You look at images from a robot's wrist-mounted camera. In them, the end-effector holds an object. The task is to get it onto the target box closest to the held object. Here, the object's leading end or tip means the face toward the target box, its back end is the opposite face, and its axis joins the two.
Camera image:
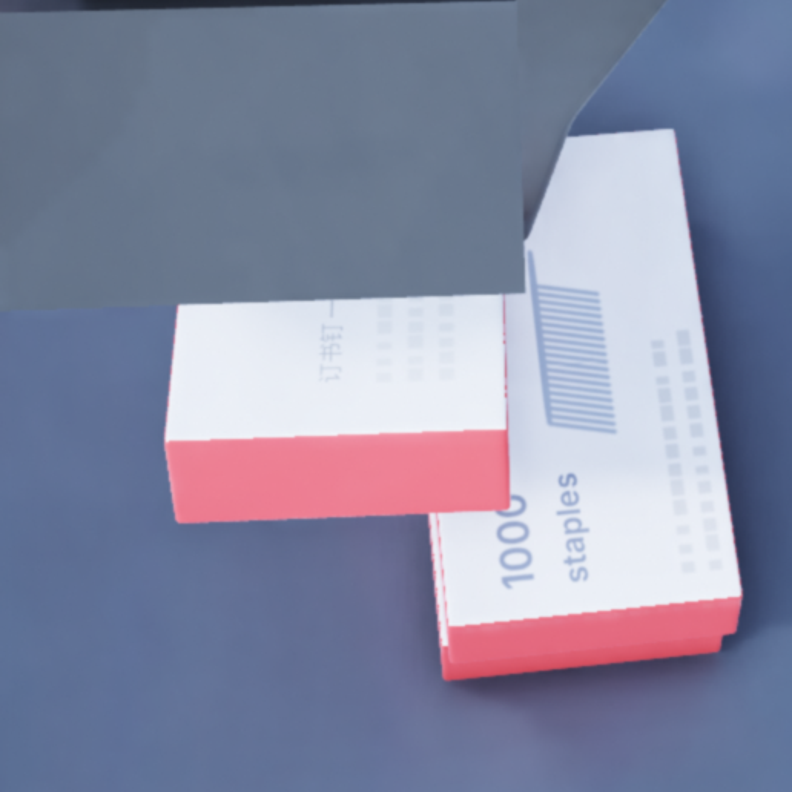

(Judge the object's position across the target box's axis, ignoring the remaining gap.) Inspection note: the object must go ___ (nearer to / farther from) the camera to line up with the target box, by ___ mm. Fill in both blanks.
Farther from, 3.5 mm
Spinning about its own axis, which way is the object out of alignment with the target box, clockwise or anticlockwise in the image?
It's out clockwise.
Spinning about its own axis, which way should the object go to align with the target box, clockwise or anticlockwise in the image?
It should go anticlockwise.
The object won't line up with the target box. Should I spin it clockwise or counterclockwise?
Spin it 4° counterclockwise.
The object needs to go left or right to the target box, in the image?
Right
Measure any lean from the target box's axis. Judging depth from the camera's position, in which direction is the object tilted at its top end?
Away from the camera's position
